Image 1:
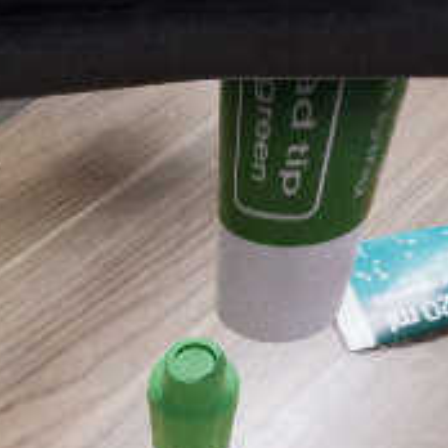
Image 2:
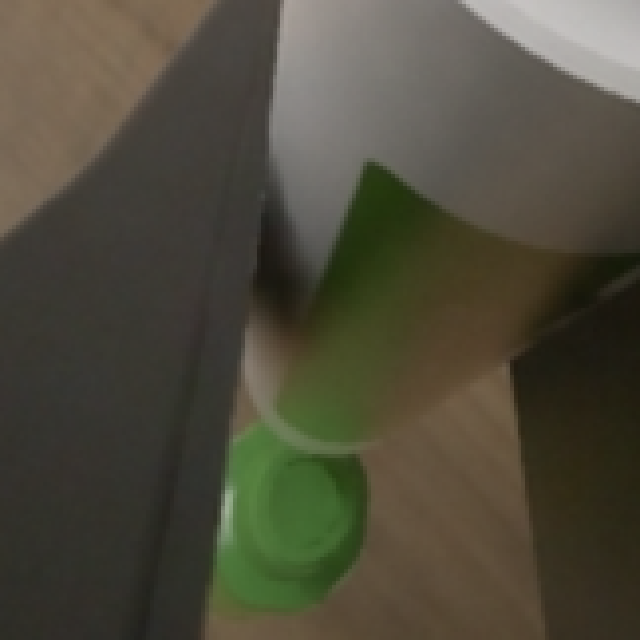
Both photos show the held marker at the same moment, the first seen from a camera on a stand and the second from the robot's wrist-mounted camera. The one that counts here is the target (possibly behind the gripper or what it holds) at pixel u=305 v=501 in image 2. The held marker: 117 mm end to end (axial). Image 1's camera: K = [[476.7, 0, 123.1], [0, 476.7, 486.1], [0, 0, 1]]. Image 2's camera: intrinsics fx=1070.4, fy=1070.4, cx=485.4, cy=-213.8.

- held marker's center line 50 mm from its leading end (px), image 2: [421, 209]
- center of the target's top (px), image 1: [194, 360]
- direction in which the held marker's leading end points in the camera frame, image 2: [-0.20, 0.57, 0.80]
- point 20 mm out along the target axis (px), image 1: [199, 264]
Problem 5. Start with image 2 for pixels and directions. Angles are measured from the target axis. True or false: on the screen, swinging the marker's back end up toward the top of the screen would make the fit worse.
False
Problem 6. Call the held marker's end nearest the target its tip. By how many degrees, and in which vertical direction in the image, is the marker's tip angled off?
3° up
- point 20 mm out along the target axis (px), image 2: [359, 478]
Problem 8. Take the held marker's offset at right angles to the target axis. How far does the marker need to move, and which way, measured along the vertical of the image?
11 mm toward the bottom
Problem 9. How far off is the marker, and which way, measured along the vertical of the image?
11 mm toward the top
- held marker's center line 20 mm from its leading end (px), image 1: [300, 144]
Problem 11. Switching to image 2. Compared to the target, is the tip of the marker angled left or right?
Right.
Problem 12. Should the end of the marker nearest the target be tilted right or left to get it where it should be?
left
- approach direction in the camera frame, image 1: [0.10, 0.38, 0.92]
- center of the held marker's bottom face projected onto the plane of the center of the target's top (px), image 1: [261, 358]
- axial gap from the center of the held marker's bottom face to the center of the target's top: 12 mm
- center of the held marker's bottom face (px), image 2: [338, 347]
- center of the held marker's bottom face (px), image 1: [275, 303]
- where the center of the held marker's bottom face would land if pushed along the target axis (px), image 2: [308, 372]
